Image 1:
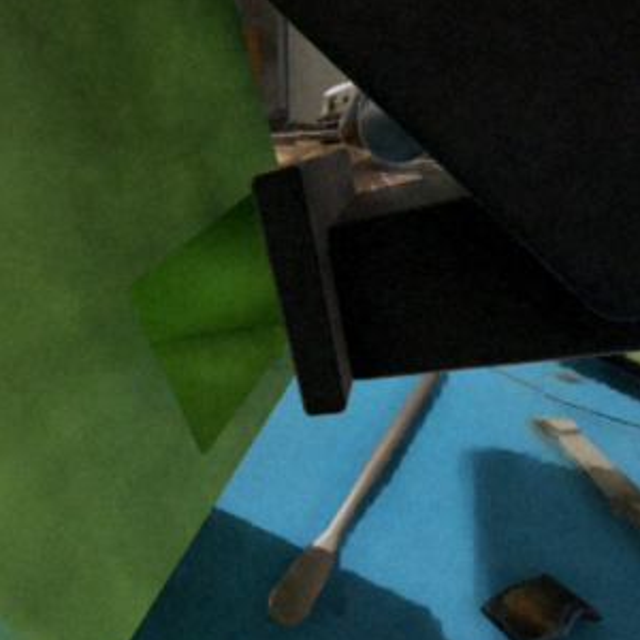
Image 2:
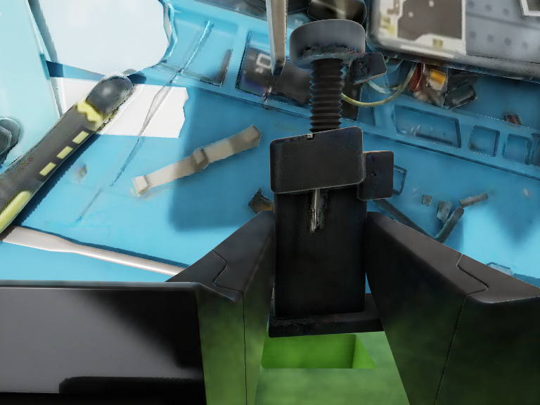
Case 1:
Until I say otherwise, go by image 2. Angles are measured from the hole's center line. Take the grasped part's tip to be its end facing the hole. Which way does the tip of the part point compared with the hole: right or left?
Right
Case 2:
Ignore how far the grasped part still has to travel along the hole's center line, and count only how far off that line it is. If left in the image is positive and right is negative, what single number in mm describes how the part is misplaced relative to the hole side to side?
-2 mm
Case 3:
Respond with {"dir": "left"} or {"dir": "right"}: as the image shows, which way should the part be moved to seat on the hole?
{"dir": "left"}
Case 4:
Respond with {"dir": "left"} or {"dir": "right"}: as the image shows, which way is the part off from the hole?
{"dir": "right"}
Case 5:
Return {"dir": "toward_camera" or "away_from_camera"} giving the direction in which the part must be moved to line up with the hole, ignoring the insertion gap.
{"dir": "away_from_camera"}
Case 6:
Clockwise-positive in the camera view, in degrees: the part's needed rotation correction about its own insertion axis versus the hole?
-7°
